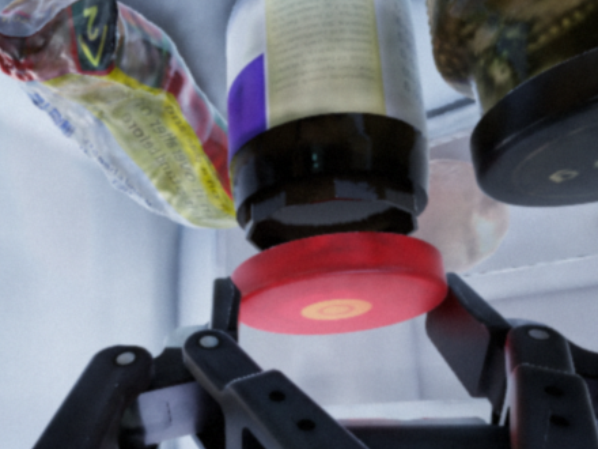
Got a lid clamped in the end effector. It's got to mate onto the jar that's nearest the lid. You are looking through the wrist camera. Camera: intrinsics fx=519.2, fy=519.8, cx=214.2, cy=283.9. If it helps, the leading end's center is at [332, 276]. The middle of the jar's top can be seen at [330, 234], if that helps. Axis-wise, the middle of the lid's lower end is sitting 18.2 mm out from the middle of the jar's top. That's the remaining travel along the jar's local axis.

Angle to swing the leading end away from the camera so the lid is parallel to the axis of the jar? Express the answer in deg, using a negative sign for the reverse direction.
-3.8
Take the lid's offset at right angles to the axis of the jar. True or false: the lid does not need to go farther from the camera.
False
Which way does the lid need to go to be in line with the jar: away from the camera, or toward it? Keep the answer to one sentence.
It needs to go away from the camera.
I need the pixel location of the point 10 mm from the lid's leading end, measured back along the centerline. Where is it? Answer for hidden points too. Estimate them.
[335, 306]
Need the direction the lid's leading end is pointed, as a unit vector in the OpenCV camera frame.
[-0.03, -0.94, 0.34]
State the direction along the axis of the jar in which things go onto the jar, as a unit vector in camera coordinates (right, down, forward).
[0.00, -0.96, 0.27]
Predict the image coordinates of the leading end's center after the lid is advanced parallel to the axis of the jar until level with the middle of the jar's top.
[328, 221]
